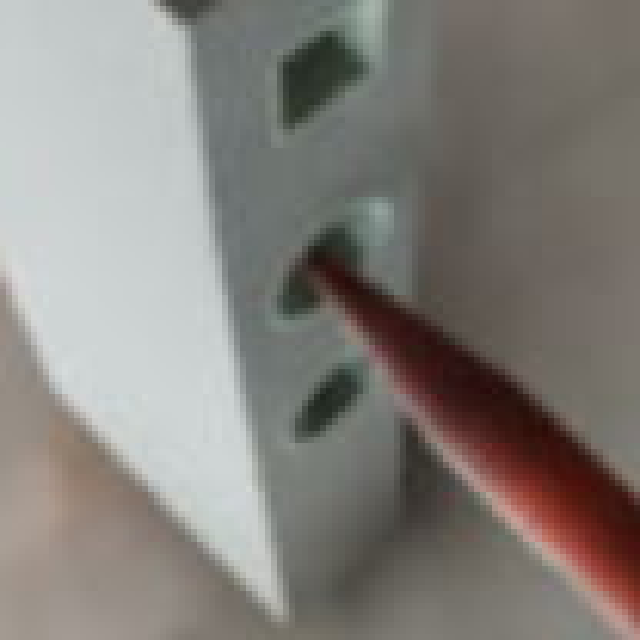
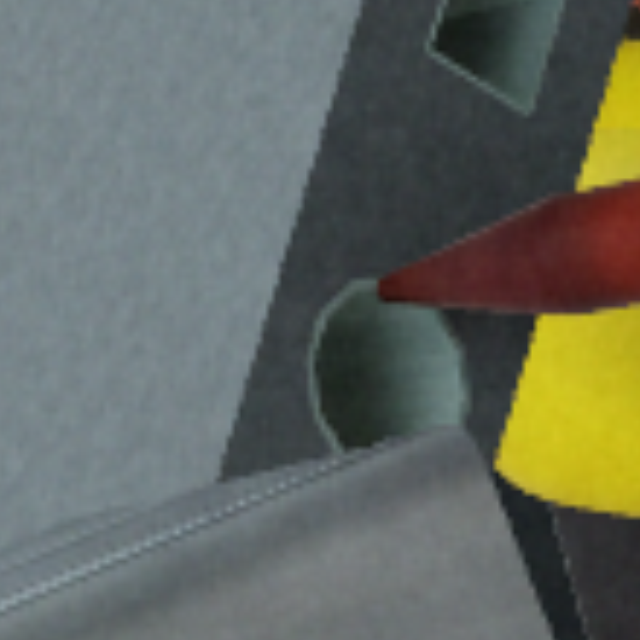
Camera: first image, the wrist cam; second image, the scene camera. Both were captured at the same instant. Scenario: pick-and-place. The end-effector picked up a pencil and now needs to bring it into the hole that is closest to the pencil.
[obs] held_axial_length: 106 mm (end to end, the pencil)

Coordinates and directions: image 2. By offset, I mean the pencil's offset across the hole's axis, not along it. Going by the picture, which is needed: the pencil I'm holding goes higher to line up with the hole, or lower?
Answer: lower
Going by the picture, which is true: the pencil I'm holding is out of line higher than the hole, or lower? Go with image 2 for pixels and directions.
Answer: higher
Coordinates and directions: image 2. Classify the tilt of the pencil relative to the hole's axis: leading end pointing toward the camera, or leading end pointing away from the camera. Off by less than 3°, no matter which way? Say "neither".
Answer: neither
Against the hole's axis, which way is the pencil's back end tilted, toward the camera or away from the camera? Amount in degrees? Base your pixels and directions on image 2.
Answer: Toward, 1°
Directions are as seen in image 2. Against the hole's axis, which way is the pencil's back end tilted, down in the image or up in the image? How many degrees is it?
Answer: 0°
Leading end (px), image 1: [305, 251]
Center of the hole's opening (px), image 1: [331, 262]
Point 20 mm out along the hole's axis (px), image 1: [521, 439]
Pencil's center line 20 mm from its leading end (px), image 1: [502, 439]
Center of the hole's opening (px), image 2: [388, 381]
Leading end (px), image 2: [381, 291]
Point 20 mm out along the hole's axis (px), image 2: [613, 337]
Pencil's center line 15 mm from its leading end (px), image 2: [546, 259]
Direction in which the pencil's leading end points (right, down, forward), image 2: [-0.65, 0.11, 0.75]
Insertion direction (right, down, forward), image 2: [-0.66, 0.12, 0.74]
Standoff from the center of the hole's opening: 0.1 mm
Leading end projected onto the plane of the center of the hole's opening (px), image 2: [380, 291]
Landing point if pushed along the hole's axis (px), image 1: [304, 250]
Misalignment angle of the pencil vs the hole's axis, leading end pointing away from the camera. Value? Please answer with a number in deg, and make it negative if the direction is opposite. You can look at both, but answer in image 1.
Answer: -1
